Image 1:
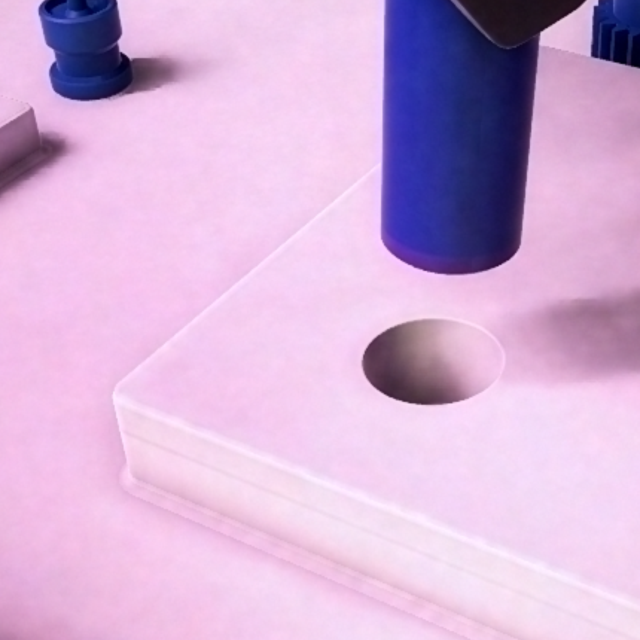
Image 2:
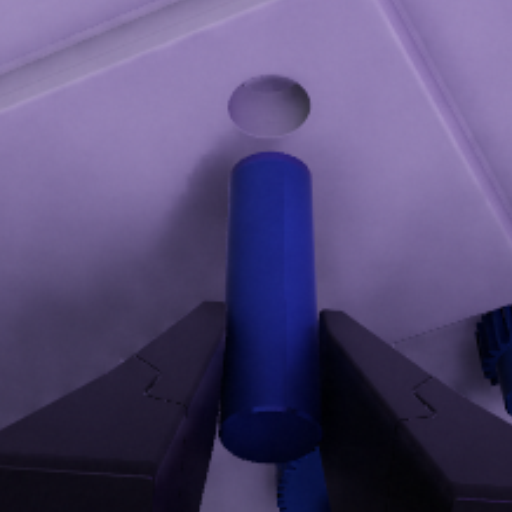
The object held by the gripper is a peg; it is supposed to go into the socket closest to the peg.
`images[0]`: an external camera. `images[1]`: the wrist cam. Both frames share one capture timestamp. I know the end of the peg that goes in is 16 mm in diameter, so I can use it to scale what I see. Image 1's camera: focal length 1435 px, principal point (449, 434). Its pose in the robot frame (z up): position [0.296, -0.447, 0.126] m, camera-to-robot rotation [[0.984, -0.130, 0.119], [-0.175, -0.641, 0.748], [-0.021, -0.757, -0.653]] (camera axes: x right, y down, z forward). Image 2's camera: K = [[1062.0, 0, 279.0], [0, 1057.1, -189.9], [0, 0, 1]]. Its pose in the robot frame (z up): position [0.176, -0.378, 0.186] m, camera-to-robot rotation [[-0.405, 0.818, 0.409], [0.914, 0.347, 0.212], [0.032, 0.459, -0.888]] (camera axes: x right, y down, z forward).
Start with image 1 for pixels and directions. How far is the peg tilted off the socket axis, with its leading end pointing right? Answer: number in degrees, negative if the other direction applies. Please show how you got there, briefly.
Leading end at (450, 238)
20 mm back along its center line: (460, 74)
If it were straight, that would be at (446, 76)
The difference has a component of 13.5 px right
At about 9.58 px/mm, that's 13.5 / 9.58 = 1.4 mm
Its back end leans asin(1.4 / 20) = 4° that way, so its leading end points left
=> -4
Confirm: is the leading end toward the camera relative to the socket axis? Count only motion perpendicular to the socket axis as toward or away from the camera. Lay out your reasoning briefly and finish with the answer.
Image 1: leading end at (450, 238), socket at (433, 359)
Image 2: leading end at (270, 177), socket at (269, 107)
Let g be the gap along the axis, d the offset away from image 1's camera, and s the offset to the right in image 1
s ≈ 2.5 mm
In image 1 it looks 13.6 mm out along the axis: 0.79 g + 0.61 d - 0.01 s = 13.6
In image 2 it looks -0.2 mm across the axis (right is positive): 0.83 d - 0.56 s = -0.2
Solving: g = 16.1 mm, d = 1.4 mm
=> No
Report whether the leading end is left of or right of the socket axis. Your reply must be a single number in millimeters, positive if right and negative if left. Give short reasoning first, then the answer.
Leading end at (450, 238), socket at (433, 359)
Gap along the axis ≈ 16.1 mm
Pushed straight in, it lands at (453, 351)
Its miss has a component of 20.7 px right
Scale that way ≈ 8.31 px/mm
Offset = 20.7 / 8.31 = 2.5 mm
=> 2.5
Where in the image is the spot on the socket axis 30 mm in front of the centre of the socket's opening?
(424, 136)
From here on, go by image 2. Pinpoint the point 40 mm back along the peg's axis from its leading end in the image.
(270, 379)
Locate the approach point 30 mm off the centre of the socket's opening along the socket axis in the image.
(273, 224)
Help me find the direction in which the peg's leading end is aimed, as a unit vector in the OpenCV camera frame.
[-0.01, -0.52, 0.86]
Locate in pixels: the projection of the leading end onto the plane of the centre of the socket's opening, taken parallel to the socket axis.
(268, 118)
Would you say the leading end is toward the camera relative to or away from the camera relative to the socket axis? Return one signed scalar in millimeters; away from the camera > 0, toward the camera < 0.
2.8
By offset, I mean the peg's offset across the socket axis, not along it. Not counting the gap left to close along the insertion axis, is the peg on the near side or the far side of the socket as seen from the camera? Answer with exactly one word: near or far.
far
